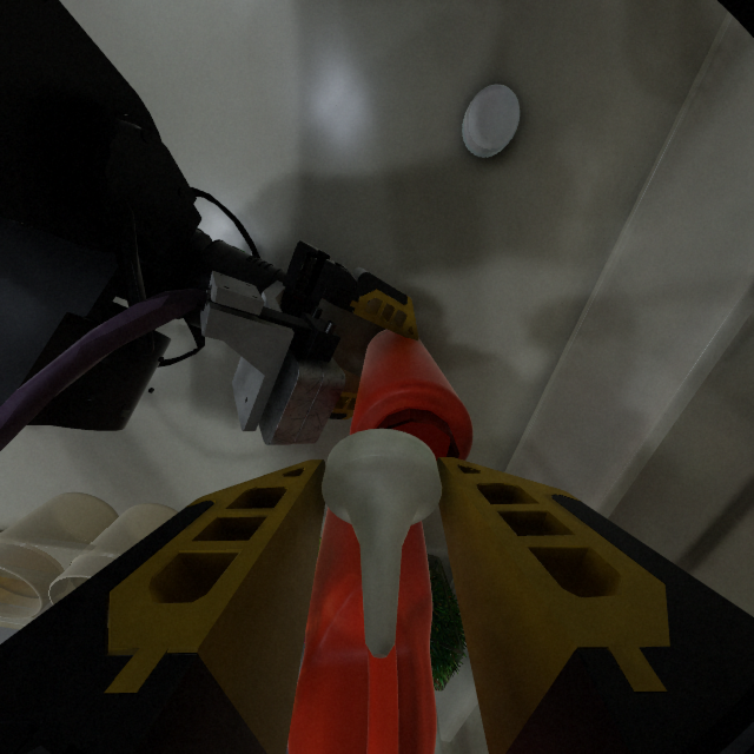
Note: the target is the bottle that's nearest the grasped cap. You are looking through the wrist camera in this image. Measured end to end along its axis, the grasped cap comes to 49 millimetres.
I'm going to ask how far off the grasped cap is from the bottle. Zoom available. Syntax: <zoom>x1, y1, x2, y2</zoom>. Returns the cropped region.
<zoom>130, 300, 490, 660</zoom>
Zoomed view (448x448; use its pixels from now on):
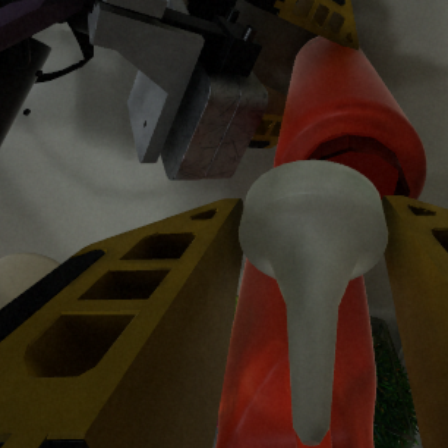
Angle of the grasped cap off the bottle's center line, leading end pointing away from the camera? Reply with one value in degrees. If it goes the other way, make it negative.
-10.6
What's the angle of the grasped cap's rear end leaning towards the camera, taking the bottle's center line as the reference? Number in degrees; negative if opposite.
-10.6
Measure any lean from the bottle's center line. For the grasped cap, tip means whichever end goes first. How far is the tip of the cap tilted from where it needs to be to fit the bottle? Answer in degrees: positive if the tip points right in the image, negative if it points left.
+2.0°
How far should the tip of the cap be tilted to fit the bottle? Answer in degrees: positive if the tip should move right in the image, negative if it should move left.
-2.0°
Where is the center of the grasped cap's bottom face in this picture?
(313, 208)
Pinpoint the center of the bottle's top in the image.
(354, 196)
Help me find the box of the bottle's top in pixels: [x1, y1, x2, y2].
[299, 148, 409, 239]
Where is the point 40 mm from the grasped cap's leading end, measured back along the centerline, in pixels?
(311, 374)
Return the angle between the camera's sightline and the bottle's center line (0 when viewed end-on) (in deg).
37.7°
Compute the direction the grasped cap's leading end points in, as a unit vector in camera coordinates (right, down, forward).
[0.02, -0.51, 0.86]
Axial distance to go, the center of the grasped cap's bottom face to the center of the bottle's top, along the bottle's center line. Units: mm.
5 mm
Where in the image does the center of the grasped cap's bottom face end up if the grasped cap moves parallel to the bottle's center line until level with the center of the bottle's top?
(313, 197)
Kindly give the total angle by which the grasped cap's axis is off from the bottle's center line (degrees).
10.8°
